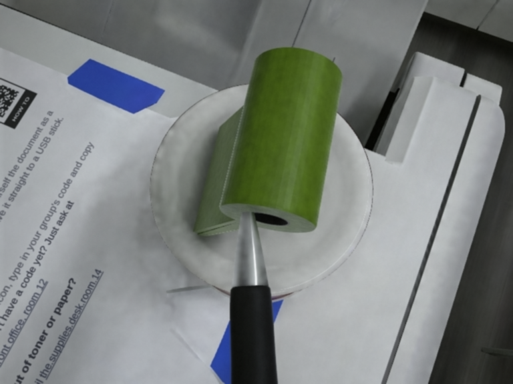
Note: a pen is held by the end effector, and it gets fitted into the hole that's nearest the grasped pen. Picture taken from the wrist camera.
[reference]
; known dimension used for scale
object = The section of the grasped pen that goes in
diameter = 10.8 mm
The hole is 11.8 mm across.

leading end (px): [247, 213]
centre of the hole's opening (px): [267, 219]
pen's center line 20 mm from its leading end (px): [250, 291]
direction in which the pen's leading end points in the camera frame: [-0.04, -0.96, 0.27]
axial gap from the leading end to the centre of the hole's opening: 1.5 mm
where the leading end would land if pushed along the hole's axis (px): [248, 207]
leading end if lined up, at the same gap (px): [266, 224]
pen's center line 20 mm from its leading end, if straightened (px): [230, 289]

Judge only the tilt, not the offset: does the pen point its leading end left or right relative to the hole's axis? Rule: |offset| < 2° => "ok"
left

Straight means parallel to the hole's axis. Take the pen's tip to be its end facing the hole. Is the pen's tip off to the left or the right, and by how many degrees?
The left, 14°

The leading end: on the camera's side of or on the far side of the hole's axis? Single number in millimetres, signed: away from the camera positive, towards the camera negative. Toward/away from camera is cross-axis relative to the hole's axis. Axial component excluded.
-8.9

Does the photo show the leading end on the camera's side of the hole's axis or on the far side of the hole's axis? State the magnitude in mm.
8.9 mm to the camera's side

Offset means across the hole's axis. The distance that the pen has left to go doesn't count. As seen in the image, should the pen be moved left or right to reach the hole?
Right

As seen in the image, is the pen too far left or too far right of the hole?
Too far left
